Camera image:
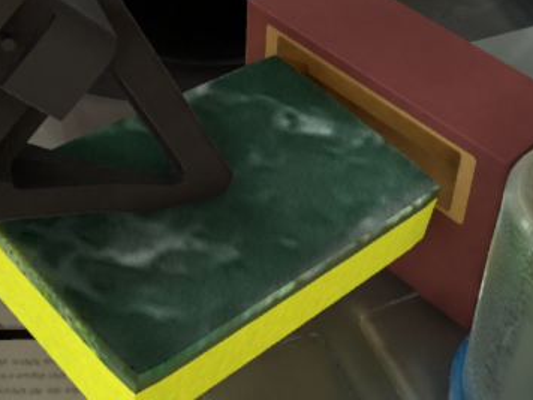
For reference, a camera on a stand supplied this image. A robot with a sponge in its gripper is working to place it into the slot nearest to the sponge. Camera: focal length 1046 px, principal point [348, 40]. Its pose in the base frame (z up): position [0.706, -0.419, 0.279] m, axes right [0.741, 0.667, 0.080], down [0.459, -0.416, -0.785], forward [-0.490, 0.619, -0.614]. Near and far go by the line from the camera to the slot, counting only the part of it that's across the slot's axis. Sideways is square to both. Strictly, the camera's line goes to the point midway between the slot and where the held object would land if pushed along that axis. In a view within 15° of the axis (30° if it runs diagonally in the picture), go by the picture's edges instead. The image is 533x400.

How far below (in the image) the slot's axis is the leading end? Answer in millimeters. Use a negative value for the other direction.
3.3

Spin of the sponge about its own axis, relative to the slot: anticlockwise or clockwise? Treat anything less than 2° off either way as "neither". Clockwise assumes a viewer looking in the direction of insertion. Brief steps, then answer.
Across its leading end, its midline runs from [272, 79] to [434, 211]
Matched to the slot, that would run from [271, 85] to [435, 205]
So it's rolled about 4° clockwise
Answer: Clockwise

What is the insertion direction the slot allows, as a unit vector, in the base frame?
[0.00, 1.00, 0.00]

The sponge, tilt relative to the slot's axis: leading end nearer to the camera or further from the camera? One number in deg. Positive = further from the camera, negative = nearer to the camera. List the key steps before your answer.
If it were straight, the sponge would be seen about 55° from end-on
It's seen about 50° from end-on
Its tail end leans 55 - 50 = 5° nearer to the camera, so its leading end points further from the camera
Answer: 5

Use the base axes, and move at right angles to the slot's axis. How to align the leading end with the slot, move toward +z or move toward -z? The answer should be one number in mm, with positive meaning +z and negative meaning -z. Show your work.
Move toward the bottom of the picture ≈ -3.3 mm, along [0.84, 0.00, -0.55]
Move further from the camera ≈ -8.0 mm, along [-0.55, 0.00, -0.84]
z: -3.3 × -0.55 + -8.0 × -0.84 = 8.5 mm
Answer: 8.5

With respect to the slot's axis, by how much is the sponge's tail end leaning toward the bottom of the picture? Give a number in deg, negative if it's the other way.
-5

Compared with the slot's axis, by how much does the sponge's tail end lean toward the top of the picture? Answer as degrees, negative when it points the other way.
5

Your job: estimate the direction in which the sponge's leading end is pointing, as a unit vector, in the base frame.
[0.03, 0.99, -0.12]

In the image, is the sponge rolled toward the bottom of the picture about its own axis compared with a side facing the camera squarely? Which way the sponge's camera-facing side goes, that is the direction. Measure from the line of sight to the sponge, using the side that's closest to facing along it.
No

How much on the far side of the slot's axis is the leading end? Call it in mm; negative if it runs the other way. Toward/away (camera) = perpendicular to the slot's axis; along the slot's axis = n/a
8.0

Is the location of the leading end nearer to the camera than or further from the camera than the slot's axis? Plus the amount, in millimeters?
Further, 8.0 mm

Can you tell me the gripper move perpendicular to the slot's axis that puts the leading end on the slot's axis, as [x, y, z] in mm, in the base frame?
[1.6, 0.0, 8.5]
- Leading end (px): [349, 142]
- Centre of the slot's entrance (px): [360, 120]
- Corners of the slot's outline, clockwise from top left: [277, 34], [461, 153], [449, 213], [274, 93]
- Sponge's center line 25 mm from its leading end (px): [293, 172]
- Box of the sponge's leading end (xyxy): [266, 51, 444, 238]
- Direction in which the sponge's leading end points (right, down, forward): [0.68, -0.30, 0.67]
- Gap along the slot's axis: 2.8 mm
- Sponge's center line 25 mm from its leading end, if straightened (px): [294, 180]
